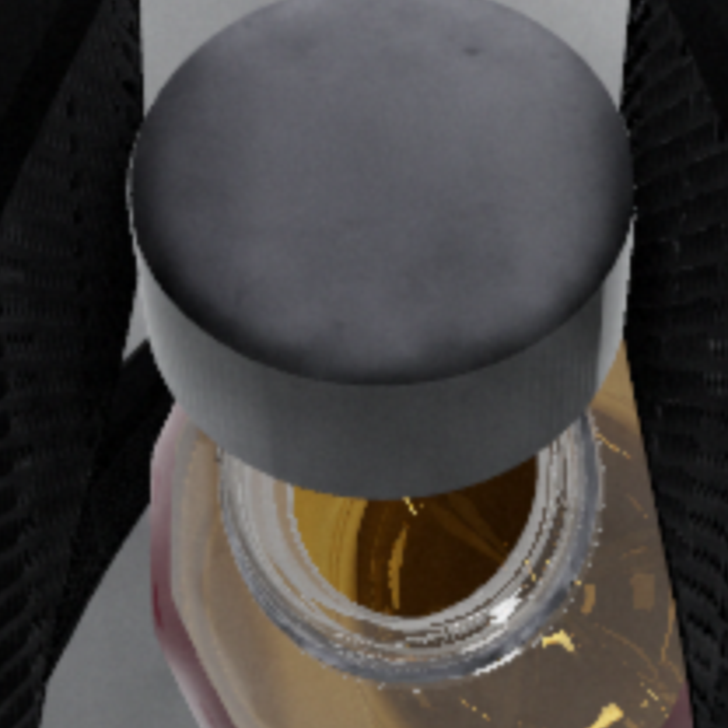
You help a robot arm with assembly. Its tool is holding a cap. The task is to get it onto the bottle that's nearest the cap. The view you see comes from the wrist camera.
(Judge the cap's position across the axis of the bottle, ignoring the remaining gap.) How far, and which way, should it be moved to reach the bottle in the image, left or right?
2.7 mm left

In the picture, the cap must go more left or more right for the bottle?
More left

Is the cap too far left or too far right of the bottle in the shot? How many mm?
Right, 2.7 mm

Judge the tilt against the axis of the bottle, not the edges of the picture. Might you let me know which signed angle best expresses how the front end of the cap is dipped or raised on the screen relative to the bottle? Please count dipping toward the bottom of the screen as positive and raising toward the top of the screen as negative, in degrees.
+27°

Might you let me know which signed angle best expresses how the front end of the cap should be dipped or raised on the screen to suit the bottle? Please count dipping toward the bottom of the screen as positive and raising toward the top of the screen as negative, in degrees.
-27°

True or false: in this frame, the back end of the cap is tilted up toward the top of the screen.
True

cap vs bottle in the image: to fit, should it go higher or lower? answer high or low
low

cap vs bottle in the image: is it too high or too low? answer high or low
high

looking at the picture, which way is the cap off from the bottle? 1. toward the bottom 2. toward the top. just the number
2

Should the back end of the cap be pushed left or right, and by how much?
Left, 5°
